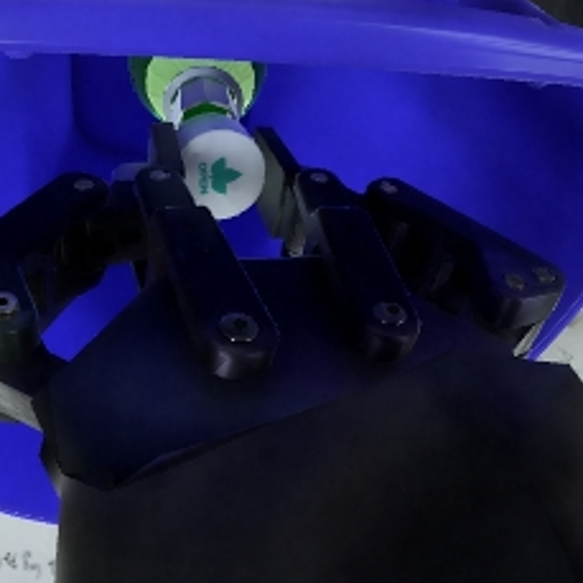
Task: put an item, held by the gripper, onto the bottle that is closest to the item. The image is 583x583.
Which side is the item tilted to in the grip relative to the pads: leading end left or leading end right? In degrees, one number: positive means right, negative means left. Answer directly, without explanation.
1
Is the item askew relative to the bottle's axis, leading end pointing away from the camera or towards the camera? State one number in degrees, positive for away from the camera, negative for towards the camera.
15
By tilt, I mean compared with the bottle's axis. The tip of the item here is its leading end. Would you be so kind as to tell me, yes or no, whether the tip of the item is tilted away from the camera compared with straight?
Yes
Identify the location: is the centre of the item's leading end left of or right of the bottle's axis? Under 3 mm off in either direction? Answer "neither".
neither
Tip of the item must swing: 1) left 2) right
2
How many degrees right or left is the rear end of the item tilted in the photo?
7° right.
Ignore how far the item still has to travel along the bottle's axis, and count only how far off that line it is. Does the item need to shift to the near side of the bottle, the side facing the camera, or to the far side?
near
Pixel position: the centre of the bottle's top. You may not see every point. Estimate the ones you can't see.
(206, 129)
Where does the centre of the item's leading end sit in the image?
(209, 155)
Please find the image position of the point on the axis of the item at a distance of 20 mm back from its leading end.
(219, 175)
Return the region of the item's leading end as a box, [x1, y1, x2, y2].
[166, 113, 251, 195]
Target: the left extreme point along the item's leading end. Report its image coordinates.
(166, 161)
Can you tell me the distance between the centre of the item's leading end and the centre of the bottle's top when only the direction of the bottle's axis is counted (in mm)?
13.6 mm
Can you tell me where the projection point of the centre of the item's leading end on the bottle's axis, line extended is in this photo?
(208, 149)
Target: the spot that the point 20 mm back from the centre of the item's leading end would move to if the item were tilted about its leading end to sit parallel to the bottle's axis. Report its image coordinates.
(213, 191)
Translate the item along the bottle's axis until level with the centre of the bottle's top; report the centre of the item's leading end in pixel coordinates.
(207, 134)
